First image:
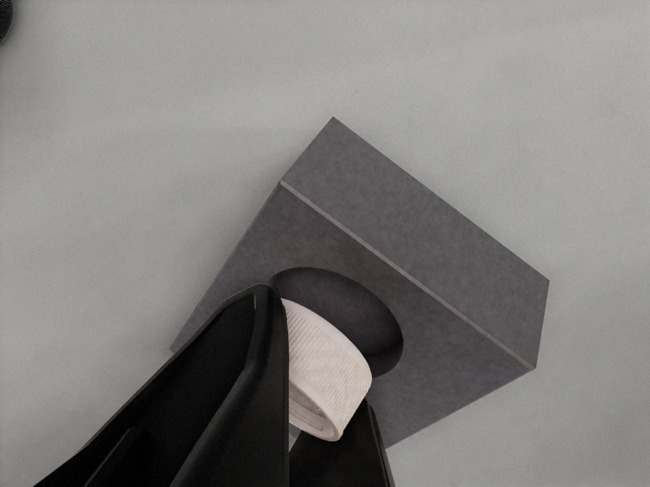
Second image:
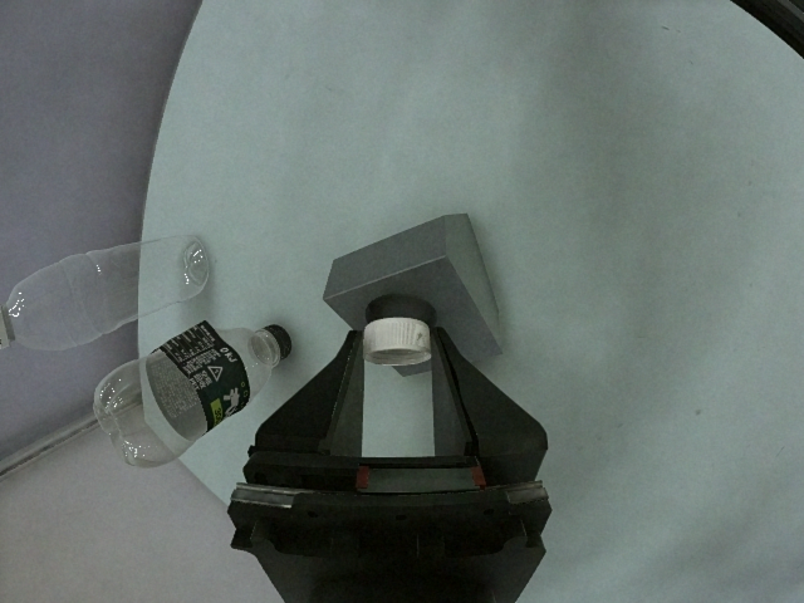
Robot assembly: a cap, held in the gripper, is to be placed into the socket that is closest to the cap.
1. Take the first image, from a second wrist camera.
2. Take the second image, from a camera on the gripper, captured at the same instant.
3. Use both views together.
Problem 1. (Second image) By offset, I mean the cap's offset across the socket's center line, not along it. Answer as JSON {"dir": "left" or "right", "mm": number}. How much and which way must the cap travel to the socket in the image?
{"dir": "right", "mm": 1.6}

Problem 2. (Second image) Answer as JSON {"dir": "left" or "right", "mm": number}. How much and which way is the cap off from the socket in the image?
{"dir": "left", "mm": 1.6}

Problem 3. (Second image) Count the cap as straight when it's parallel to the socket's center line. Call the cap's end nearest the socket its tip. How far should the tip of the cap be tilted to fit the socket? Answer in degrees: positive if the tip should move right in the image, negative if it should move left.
+6.3°

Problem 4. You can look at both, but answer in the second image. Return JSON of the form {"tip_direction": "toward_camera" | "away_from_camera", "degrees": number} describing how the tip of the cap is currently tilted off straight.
{"tip_direction": "toward_camera", "degrees": 17.5}
